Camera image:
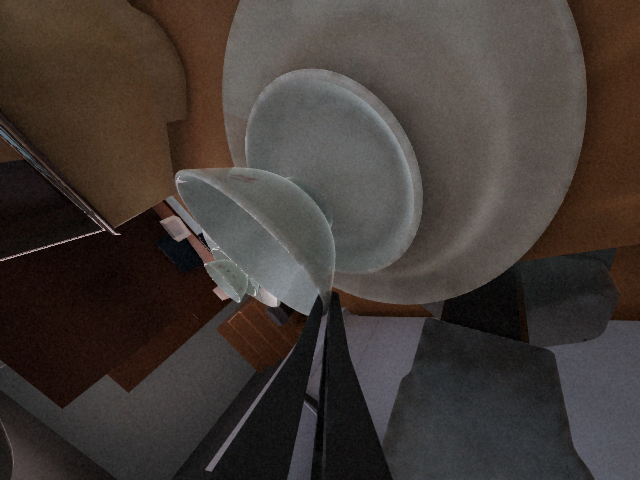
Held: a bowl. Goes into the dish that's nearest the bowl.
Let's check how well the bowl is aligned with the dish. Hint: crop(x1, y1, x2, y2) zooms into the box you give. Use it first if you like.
crop(190, 0, 570, 380)
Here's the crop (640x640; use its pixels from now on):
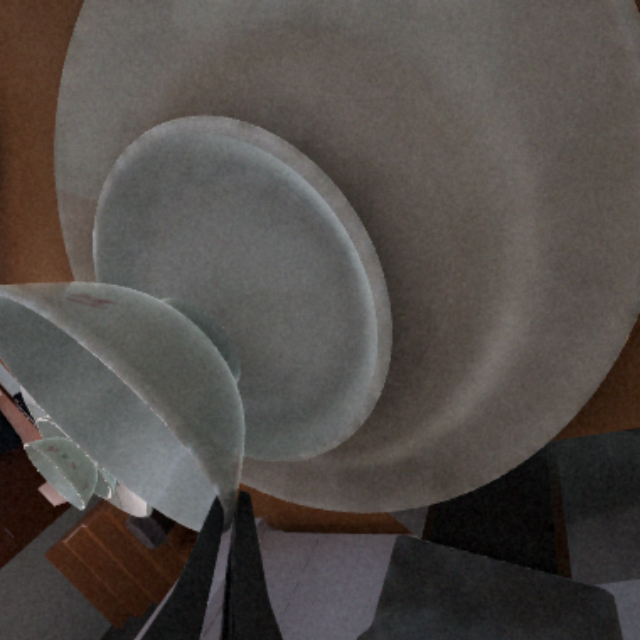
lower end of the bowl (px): [194, 348]
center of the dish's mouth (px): [207, 338]
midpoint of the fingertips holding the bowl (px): [231, 501]
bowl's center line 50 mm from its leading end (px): [115, 419]
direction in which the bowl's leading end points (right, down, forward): [0.58, -0.65, 0.50]
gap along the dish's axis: 5 mm
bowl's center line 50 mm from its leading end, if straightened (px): [112, 409]
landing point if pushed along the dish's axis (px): [200, 343]

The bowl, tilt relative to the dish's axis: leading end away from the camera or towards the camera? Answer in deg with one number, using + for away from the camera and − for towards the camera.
-6

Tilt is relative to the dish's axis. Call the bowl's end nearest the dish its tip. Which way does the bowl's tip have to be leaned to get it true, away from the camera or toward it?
Away

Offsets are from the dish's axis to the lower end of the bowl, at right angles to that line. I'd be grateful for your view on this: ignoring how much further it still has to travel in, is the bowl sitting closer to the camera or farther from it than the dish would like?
farther

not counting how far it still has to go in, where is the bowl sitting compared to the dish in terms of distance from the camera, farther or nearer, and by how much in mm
farther, 6 mm

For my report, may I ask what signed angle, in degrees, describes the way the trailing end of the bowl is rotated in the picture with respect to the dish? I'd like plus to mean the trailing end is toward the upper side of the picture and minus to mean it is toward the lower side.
-5°

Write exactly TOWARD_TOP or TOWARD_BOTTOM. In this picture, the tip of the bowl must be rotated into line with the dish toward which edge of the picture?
TOWARD_BOTTOM
